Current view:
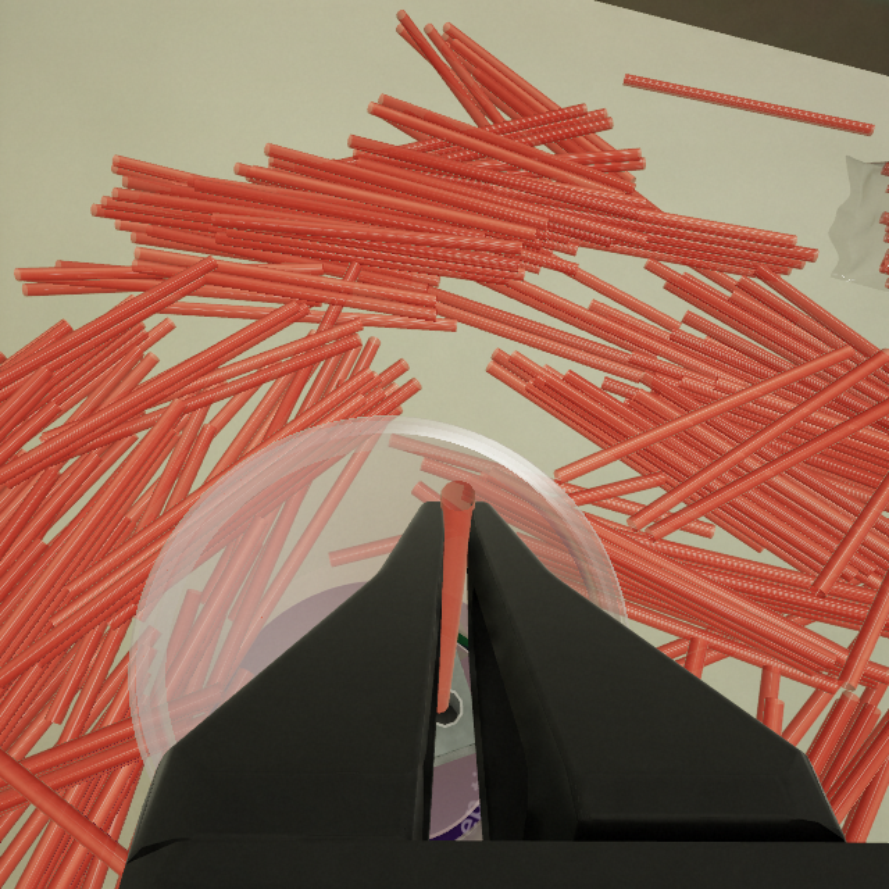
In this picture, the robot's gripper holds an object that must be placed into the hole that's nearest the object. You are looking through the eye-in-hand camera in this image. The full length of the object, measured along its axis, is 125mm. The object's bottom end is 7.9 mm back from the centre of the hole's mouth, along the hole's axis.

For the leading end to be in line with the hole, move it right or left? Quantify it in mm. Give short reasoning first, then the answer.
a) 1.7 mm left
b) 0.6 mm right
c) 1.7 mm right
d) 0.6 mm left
Leading end at (439, 703), hole at (444, 707)
Gap along the axis ≈ 7.9 mm
Pushed straight in, it lands at (438, 707)
Its miss has a component of 5.8 px left
Scale that way ≈ 3.37 px/mm
Offset = 5.8 / 3.37 = 1.7 mm
Answer: c
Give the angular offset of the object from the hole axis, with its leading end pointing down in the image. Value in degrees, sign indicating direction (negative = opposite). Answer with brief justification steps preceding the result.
Leading end at (439, 703)
50 mm back along its center line: (444, 648)
If it were straight, that would be at (442, 665)
The difference has a component of 17.3 px up in the image
At about 4.33 px/mm, that's 17.3 / 4.33 = 4.0 mm
Its top leans asin(4.0 / 50) = 5° that way, so its leading end points down in the image
Answer: +5
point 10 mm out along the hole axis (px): (445, 701)
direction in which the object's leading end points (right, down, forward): [-0.03, 0.53, 0.85]
